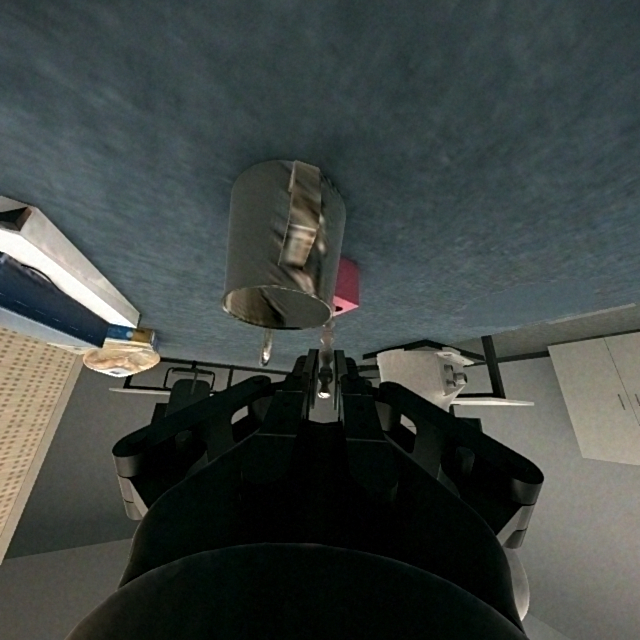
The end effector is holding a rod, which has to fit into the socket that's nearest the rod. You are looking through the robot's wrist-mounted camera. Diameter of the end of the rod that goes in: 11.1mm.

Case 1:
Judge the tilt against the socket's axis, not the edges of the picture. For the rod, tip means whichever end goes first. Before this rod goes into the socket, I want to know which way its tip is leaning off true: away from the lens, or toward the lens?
Away from the lens

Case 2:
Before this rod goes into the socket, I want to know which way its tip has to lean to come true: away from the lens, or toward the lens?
Toward the lens

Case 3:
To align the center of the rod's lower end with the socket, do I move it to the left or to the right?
right

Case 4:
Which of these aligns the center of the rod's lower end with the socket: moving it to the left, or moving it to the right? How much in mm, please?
6 mm right

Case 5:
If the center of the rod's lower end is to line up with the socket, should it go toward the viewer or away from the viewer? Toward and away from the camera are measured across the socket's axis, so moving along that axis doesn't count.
away

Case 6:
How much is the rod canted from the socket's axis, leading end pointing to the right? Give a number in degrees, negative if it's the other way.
1
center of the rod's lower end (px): [329, 305]
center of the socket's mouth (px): [336, 309]
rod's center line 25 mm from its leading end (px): [328, 328]
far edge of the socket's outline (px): [335, 311]
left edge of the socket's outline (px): [329, 308]
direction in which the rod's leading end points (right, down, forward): [0.07, -0.77, 0.64]
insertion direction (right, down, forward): [0.04, -0.93, 0.36]
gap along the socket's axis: 2 mm
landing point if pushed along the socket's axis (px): [329, 303]
